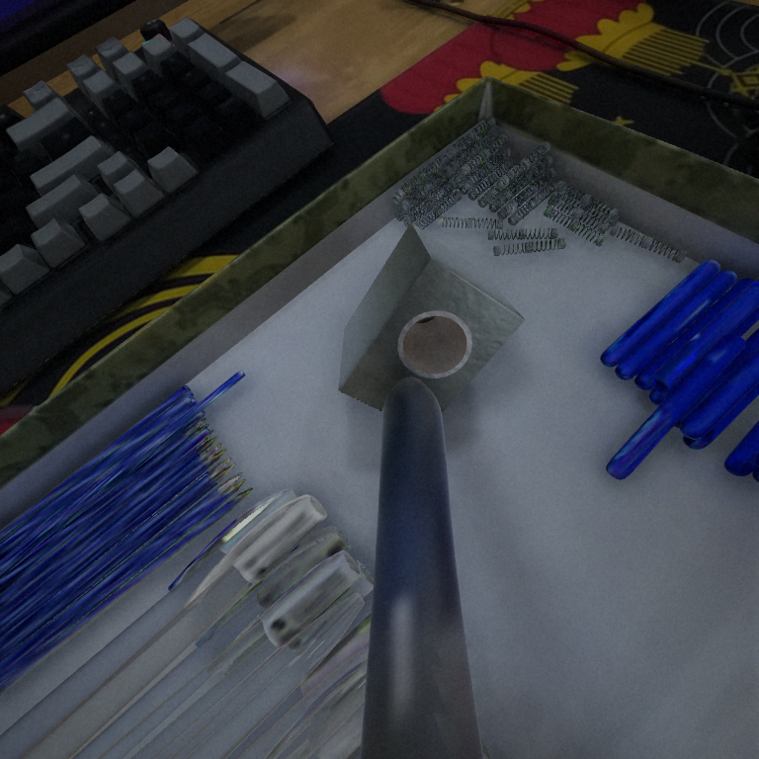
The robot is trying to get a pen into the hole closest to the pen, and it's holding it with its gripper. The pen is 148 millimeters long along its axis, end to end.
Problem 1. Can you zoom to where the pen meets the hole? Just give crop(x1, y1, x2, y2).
crop(260, 300, 530, 570)
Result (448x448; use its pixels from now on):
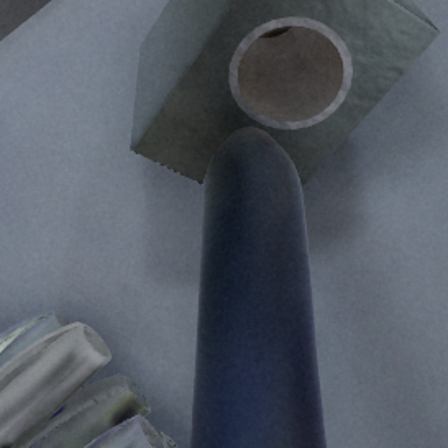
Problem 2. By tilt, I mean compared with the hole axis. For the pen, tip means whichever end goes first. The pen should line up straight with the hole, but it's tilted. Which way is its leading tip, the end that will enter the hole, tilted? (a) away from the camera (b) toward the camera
a
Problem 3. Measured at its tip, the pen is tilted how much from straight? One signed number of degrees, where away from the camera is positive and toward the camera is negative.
+3°
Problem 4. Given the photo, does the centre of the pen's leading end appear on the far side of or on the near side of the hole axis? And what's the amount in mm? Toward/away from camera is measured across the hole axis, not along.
8 mm to the far side
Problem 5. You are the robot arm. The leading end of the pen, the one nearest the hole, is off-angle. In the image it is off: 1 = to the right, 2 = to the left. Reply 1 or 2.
1
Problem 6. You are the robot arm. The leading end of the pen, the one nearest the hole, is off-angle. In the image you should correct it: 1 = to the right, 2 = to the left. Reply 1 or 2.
2
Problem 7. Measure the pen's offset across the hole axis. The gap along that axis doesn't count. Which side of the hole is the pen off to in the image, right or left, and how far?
Left, 8 mm
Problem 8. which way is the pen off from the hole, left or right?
left
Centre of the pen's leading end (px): (250, 143)
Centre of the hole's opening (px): (290, 76)
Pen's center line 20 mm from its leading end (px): (253, 230)
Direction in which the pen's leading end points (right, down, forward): [0.05, -0.52, 0.85]
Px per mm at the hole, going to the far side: 5.9
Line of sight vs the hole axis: 30°
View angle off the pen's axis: 32°
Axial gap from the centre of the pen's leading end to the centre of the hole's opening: 3 mm
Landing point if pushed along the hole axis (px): (248, 131)
